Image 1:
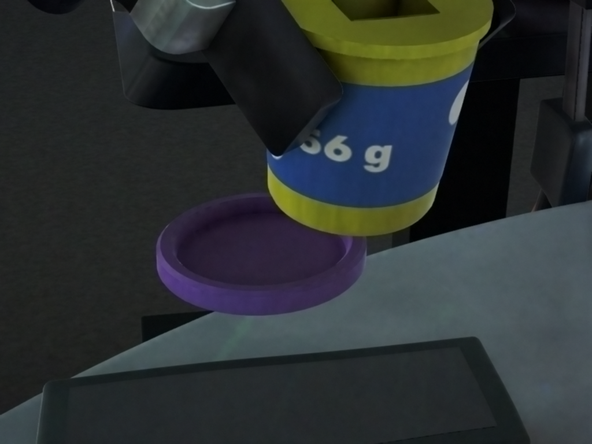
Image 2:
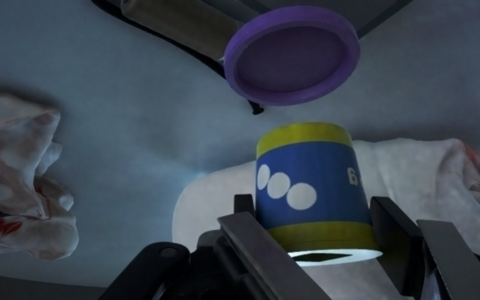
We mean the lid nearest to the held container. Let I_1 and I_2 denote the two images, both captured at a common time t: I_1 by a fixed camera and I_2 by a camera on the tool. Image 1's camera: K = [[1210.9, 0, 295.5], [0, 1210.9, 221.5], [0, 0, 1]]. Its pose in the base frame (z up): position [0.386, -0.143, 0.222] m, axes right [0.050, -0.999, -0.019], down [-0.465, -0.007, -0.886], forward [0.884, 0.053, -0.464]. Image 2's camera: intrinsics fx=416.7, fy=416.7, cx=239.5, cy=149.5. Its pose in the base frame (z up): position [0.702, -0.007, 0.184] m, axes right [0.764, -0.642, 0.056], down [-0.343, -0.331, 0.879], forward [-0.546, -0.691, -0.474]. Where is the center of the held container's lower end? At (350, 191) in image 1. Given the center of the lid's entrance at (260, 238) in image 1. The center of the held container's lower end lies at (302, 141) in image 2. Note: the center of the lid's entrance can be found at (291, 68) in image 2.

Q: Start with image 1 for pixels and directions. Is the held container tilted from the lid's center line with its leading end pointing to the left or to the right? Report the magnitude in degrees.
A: left, 4°

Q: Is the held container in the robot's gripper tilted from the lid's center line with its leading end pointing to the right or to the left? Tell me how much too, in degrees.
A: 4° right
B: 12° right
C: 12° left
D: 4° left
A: D

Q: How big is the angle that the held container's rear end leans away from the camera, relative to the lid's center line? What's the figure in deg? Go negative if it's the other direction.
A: -5

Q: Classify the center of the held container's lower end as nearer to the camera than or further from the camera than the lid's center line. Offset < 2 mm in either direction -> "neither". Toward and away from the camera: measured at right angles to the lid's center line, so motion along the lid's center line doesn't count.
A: nearer

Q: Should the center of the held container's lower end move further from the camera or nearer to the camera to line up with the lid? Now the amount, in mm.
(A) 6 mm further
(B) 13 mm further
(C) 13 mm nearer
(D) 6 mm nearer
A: B

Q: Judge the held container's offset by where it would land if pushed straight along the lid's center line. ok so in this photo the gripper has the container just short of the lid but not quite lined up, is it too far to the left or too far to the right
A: too far to the right

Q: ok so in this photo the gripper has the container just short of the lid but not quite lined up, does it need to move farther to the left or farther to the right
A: farther to the left
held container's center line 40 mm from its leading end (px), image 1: (366, 25)
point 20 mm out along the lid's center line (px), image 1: (257, 162)
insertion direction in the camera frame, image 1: [0.02, 0.89, 0.46]
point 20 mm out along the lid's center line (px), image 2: (297, 112)
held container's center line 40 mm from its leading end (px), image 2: (313, 239)
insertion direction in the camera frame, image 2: [-0.06, -0.88, 0.47]
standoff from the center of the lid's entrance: 18 mm
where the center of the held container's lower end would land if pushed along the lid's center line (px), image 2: (297, 104)
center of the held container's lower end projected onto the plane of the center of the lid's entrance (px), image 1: (350, 262)
